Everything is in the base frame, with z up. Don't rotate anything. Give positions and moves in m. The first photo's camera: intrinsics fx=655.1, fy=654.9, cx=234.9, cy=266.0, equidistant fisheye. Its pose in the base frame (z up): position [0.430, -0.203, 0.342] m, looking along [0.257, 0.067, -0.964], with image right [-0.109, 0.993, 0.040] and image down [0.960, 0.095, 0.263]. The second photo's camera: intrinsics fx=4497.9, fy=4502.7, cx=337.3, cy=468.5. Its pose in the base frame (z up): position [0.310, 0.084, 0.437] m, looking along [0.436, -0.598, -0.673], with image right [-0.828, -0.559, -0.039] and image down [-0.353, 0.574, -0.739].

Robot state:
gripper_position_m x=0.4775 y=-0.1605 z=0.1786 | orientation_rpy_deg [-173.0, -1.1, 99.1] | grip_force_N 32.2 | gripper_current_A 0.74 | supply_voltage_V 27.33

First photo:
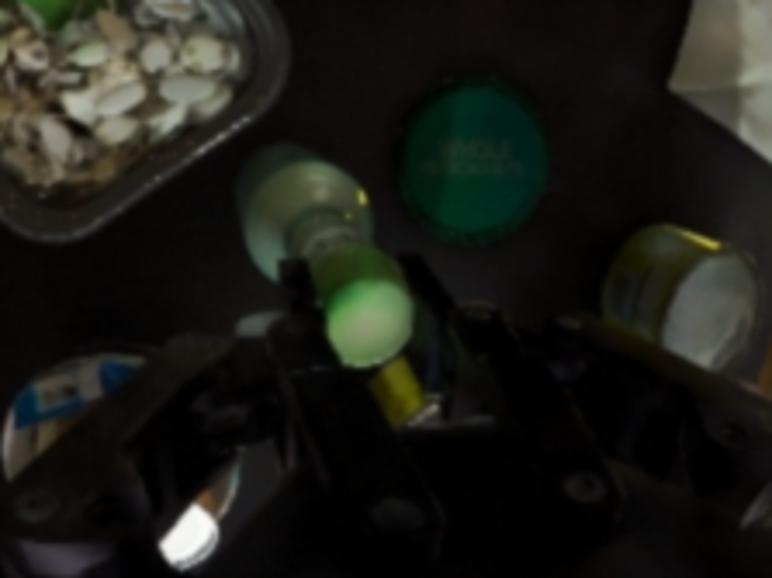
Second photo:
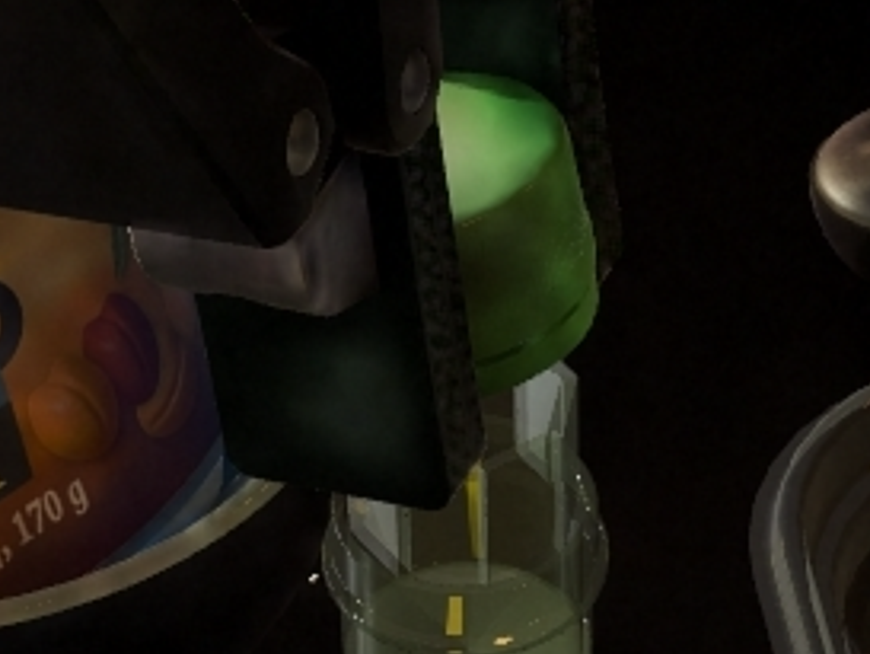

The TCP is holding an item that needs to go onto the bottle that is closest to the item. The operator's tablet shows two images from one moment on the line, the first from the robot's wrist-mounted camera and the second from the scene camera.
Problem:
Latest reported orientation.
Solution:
[-173.0, -1.1, 99.1]
